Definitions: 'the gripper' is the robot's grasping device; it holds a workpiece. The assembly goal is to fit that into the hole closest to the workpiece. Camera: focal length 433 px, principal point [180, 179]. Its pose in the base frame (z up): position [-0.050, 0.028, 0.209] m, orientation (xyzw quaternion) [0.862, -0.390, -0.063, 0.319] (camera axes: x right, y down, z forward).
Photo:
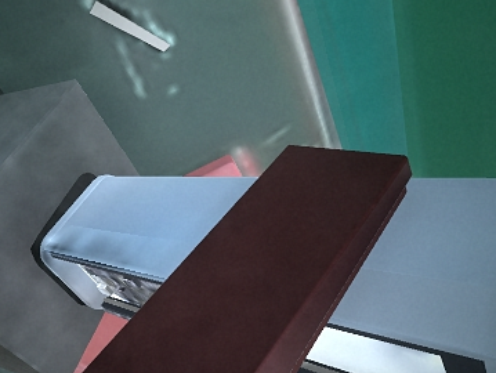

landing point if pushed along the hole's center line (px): [86, 239]
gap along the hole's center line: 5.3 mm
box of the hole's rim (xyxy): [25, 164, 134, 312]
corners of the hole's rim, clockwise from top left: [87, 164], [134, 227], [87, 312], [25, 253]
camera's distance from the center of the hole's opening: 13.8 cm
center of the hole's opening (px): [87, 238]
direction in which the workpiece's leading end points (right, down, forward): [-0.72, -0.01, 0.69]

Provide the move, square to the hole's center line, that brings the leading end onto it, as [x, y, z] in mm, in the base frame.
[0.3, -0.1, -0.4]

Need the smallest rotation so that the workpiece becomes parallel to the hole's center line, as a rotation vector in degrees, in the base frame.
[6, 7, -5]

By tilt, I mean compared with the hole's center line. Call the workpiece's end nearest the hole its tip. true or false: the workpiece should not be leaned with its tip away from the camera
true

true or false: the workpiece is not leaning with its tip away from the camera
false

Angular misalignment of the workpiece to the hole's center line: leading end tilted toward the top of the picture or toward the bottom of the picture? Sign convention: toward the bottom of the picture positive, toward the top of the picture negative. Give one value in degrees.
-3

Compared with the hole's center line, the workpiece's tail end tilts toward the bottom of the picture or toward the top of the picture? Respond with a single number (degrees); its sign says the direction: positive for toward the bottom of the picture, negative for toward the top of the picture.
3

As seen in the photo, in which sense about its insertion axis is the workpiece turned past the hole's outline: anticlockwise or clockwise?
clockwise
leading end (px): [99, 240]

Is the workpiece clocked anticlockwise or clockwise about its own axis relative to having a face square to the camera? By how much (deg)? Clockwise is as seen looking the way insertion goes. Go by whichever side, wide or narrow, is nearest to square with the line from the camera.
clockwise, 32°
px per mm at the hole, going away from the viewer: 2.3
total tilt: 11°
